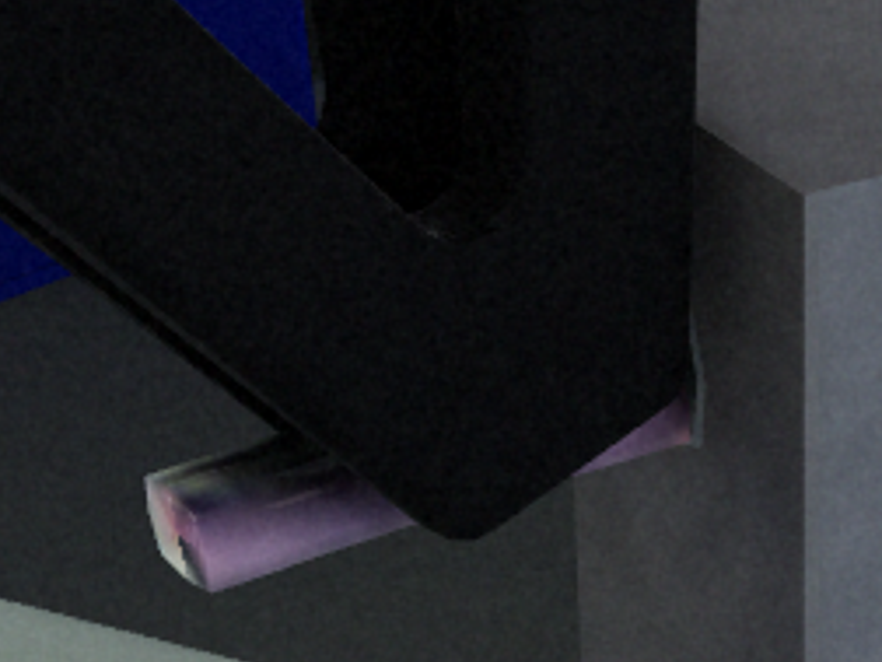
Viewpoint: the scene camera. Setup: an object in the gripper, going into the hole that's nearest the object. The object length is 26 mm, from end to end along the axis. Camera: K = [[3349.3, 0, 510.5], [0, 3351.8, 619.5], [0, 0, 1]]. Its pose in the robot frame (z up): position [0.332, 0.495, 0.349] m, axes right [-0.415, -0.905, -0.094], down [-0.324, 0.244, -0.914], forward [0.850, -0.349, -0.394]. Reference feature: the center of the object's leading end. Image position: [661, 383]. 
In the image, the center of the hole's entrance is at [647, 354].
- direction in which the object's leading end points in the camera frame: [0.90, -0.30, 0.33]
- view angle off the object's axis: 67 deg
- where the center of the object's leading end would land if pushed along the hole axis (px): [677, 379]
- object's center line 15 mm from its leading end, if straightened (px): [384, 452]

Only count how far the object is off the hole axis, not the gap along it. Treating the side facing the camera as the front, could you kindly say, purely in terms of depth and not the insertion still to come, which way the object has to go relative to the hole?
Toward the back

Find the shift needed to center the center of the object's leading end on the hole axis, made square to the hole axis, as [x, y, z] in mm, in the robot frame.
[3.2, 0.0, 0.5]

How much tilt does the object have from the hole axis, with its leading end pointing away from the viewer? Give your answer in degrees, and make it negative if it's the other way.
-1

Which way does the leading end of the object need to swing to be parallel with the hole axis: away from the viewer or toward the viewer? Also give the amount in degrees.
1 deg away

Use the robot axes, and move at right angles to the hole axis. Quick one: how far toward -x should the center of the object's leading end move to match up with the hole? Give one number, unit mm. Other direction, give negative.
-3.2
